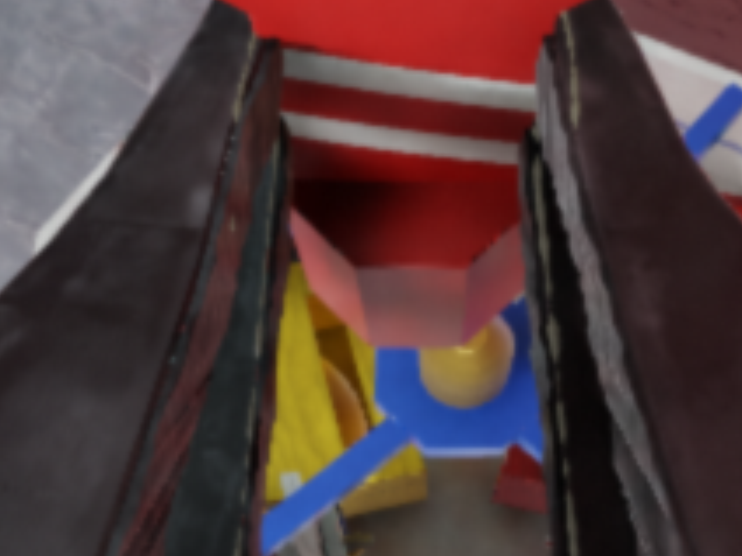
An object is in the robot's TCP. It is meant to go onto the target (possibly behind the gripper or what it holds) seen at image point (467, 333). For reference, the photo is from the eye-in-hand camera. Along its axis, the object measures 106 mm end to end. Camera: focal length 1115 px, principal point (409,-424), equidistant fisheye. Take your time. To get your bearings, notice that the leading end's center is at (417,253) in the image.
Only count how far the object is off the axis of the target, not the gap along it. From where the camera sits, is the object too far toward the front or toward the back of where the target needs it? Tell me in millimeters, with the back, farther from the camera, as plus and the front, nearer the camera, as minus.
-6.1 mm

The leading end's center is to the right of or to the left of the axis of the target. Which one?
left

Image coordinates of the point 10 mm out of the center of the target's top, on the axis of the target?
(469,317)

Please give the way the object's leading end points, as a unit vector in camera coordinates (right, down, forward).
[0.02, 0.81, 0.58]

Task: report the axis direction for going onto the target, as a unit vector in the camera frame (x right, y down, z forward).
[0.02, 0.82, 0.58]

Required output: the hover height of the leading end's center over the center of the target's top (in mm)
59.3

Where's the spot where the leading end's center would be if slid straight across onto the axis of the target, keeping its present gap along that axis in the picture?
(478,211)

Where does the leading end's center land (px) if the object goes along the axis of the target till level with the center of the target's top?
(422,364)
